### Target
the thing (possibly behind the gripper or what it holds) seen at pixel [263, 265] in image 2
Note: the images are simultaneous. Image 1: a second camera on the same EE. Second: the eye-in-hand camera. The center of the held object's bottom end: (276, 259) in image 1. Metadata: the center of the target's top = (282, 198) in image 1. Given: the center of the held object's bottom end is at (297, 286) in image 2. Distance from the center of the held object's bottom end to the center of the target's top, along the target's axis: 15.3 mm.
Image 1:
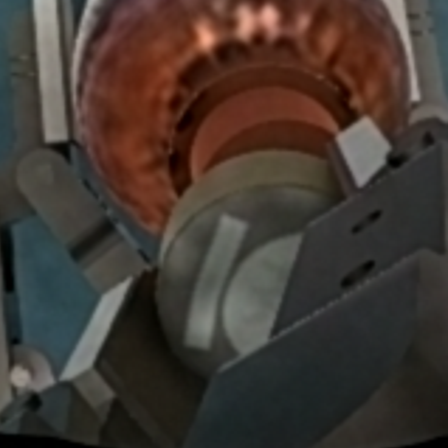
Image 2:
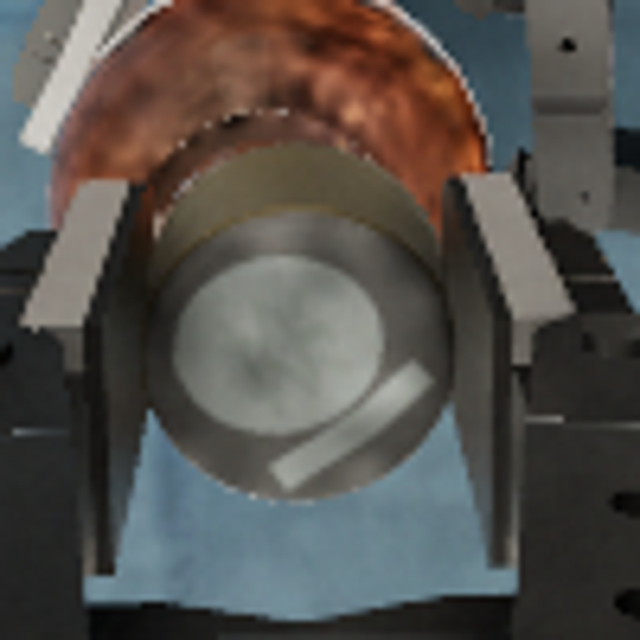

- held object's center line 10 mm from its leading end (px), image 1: (277, 282)
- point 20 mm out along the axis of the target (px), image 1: (302, 256)
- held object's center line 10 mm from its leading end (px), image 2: (298, 326)
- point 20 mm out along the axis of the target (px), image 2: (258, 301)
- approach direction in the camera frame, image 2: [-0.02, -0.01, 1.00]
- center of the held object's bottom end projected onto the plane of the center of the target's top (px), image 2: (297, 260)
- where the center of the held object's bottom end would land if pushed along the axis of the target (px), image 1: (262, 215)

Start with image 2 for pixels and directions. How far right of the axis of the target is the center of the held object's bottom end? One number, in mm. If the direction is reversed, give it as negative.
+4

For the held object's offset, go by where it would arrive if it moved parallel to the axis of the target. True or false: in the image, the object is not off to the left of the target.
True

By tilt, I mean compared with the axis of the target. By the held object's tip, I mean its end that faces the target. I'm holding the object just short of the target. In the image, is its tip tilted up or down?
Up

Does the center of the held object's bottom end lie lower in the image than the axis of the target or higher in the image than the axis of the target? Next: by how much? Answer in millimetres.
higher, 1 mm

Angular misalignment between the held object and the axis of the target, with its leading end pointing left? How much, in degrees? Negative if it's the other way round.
+1

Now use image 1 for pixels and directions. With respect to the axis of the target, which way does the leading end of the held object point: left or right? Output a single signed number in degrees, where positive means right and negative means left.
+4

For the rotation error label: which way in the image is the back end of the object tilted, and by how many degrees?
Left, 4°
